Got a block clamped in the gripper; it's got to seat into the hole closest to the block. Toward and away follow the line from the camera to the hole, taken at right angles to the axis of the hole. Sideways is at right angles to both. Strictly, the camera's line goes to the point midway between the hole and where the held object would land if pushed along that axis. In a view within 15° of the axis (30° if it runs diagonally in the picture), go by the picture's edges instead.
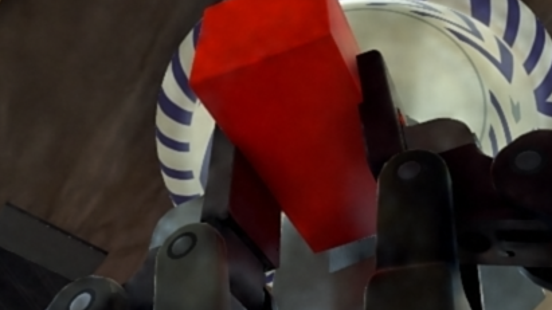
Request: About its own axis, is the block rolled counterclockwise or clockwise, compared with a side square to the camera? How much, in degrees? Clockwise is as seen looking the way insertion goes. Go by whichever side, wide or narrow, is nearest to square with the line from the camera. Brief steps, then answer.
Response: Across its leading end, its midline runs from [311, 213] to [411, 181]
Square to the camera, that would run from [314, 224] to [407, 171]
So it's rolled about 17° clockwise
Answer: clockwise, 17°
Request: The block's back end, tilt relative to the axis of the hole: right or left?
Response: right
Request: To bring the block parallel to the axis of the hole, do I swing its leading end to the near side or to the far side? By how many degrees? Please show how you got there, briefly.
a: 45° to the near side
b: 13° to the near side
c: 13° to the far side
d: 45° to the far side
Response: If it were straight, the block would be seen about 57° from end-on
It's seen about 44° from end-on
Its back end leans 57 - 44 = 13° to the near side, so its leading end points to the far side
Answer: b
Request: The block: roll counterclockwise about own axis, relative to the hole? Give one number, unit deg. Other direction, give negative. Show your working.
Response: Across its leading end, its midline runs from [311, 213] to [411, 181]
Matched to the hole, that would run from [311, 213] to [411, 181]
So it's rolled about 0°
Answer: 0
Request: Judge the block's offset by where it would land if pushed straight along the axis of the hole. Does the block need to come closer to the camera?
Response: No.
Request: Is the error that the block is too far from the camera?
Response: No
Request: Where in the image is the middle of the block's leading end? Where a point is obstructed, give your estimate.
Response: [361, 197]
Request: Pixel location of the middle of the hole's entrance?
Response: [375, 216]
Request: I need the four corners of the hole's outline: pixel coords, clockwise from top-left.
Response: [331, 204], [418, 165], [429, 232], [327, 274]
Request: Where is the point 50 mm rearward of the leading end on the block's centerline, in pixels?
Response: [280, 57]
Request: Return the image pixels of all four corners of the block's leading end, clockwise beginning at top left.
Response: [310, 176], [404, 145], [420, 223], [312, 256]
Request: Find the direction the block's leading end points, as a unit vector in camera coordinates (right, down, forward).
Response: [0.33, 0.67, 0.67]
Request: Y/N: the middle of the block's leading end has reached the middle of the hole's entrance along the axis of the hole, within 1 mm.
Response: no
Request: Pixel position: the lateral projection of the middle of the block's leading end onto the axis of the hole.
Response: [359, 194]
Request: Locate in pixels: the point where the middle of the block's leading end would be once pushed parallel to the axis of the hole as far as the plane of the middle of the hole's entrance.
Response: [376, 220]
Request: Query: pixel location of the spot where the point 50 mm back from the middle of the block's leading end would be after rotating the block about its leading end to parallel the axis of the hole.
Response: [257, 49]
